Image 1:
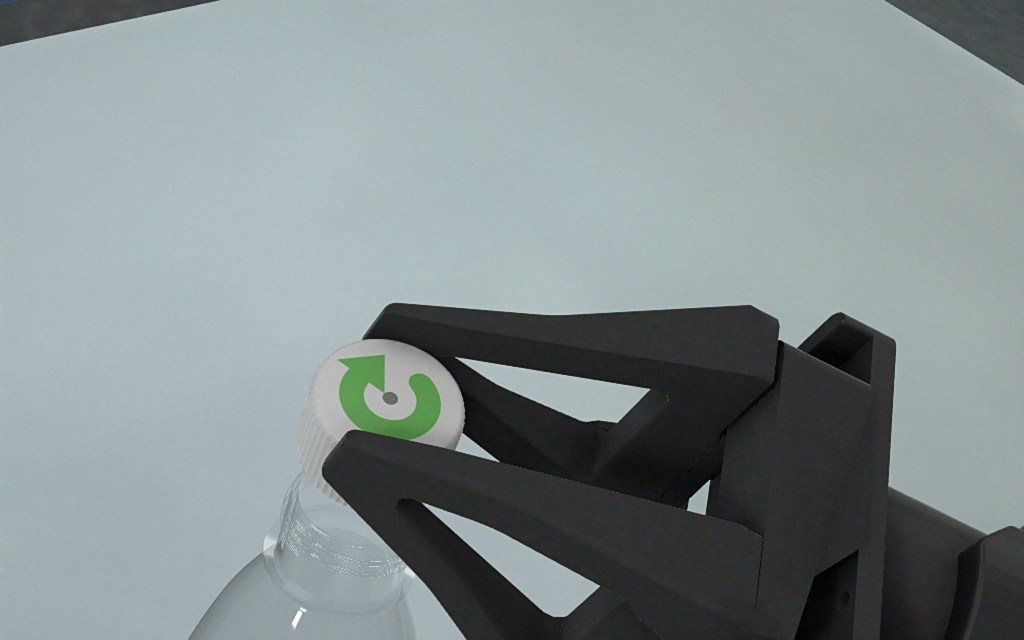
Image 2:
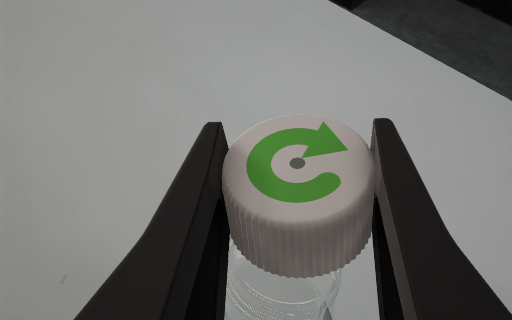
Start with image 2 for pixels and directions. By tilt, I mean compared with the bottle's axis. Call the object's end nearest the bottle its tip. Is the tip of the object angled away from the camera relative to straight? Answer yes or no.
yes
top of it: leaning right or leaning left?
left
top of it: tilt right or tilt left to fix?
right
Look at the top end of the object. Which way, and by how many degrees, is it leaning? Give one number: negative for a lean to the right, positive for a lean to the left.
+13°
